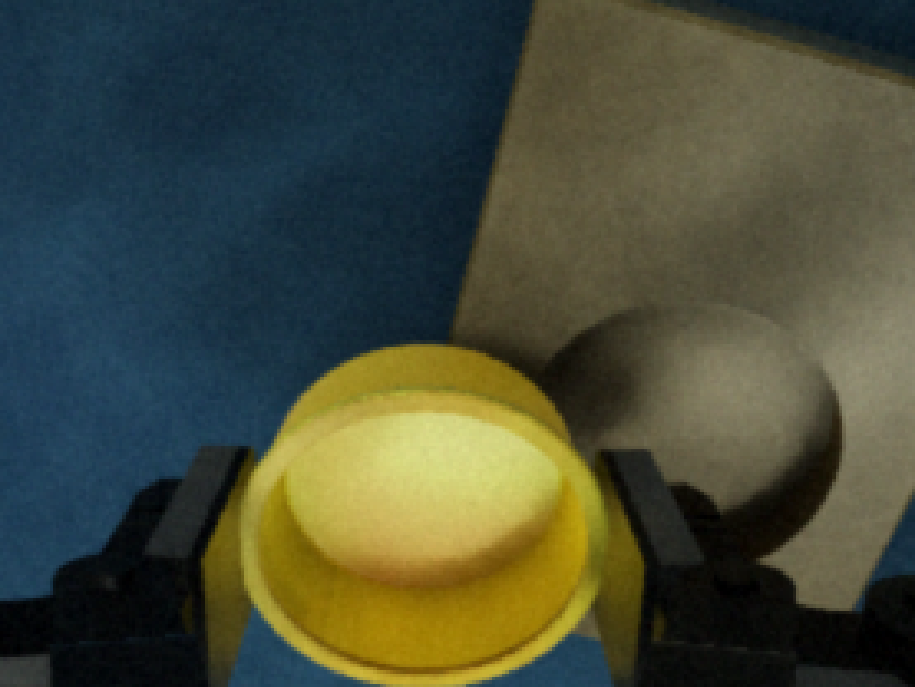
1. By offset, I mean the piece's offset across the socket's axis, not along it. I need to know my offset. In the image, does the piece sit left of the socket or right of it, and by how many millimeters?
Left of it, 35 mm
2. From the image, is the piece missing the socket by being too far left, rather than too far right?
Yes
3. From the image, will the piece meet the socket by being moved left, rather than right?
No
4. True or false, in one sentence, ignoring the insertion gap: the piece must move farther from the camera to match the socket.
False, it must not move farther from the camera.
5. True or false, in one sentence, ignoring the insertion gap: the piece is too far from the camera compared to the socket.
True, it is too far from the camera.
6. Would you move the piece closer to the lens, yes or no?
Yes
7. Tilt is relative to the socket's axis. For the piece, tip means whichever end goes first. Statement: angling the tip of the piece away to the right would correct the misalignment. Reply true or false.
true
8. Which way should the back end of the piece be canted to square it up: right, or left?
It should be canted left.
